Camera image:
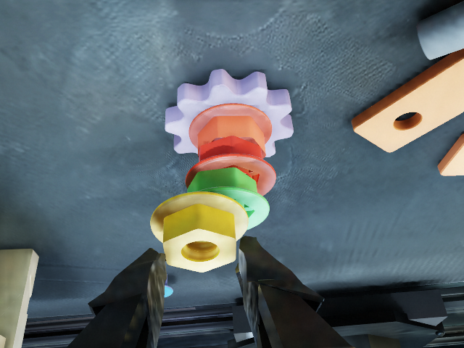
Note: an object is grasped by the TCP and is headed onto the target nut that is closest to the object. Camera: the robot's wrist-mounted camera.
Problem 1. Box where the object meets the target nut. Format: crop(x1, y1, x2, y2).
crop(90, 118, 320, 348)
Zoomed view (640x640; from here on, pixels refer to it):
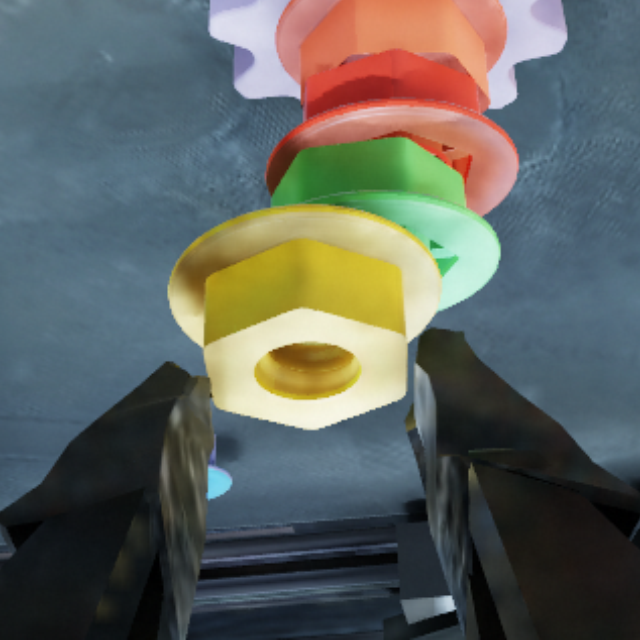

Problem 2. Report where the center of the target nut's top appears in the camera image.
[370, 270]

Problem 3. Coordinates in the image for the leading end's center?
[306, 287]

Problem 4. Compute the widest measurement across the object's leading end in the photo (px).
271

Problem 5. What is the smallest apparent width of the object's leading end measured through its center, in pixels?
161

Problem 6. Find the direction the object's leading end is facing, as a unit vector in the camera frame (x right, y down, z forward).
[-0.07, -0.74, 0.67]

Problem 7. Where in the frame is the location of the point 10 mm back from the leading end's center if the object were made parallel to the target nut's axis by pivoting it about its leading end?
[307, 360]

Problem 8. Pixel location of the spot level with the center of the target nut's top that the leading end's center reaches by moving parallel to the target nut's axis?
[305, 258]

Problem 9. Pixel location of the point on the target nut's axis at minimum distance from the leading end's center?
[372, 298]

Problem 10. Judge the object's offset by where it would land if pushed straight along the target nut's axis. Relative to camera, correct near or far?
Far

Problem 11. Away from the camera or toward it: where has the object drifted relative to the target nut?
Toward it

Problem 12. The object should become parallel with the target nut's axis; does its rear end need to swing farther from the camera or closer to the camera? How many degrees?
9° farther

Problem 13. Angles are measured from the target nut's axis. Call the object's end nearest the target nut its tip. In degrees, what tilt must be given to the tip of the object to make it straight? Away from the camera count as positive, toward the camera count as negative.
-9°

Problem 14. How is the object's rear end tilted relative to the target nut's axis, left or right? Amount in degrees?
0°

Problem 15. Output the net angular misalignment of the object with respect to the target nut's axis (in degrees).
9
